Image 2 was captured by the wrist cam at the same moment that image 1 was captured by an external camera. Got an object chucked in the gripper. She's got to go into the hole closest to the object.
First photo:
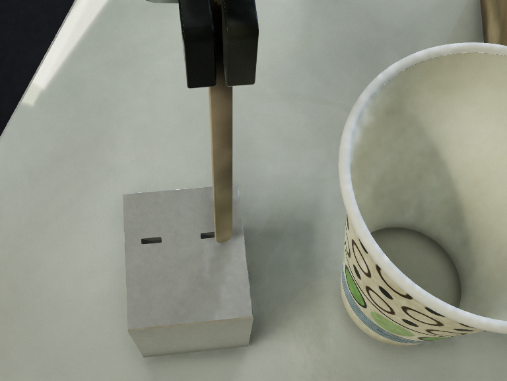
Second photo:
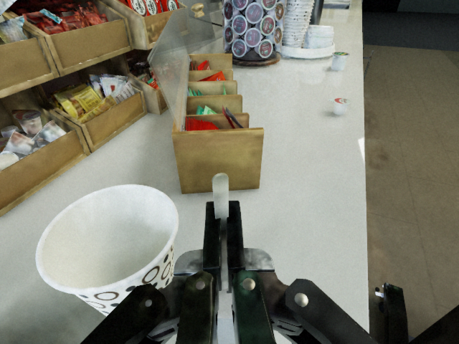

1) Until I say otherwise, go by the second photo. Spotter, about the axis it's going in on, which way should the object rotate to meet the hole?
Clockwise

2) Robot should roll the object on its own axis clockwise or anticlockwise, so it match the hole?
clockwise

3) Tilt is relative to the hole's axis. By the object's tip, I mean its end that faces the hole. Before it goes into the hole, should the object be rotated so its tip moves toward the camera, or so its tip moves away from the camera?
It should be rotated so its tip moves toward the camera.

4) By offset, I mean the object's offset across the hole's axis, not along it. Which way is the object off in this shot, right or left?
It's off to the left.

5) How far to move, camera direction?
2.7 mm toward the camera.

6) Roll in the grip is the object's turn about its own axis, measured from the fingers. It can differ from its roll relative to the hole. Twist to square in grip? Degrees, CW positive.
+14.2°

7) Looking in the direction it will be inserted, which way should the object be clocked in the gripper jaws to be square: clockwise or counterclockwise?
Clockwise

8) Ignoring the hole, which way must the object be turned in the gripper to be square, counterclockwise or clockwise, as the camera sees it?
It must be turned clockwise in the gripper.
